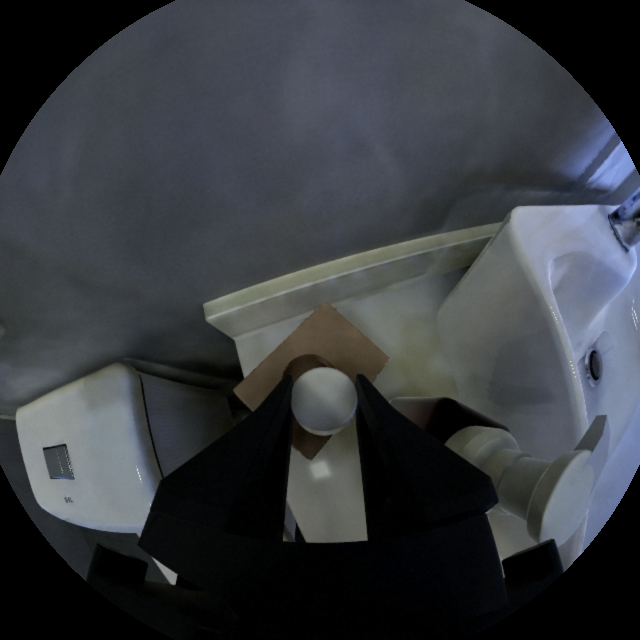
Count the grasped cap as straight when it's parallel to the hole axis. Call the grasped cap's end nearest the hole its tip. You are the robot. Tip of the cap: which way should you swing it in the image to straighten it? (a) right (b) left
b

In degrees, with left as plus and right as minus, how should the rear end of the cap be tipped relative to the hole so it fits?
-15.4°

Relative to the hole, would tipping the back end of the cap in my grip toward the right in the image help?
Yes

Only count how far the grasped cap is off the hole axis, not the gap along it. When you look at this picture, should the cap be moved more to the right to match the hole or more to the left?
left

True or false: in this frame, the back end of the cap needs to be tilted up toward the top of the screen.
False

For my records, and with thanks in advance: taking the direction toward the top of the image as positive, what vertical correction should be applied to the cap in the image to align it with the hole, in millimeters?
+14.9 mm

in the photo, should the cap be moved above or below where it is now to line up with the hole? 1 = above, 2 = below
1

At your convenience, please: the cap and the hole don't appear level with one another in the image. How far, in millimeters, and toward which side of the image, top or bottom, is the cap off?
Toward the bottom, 14.9 mm
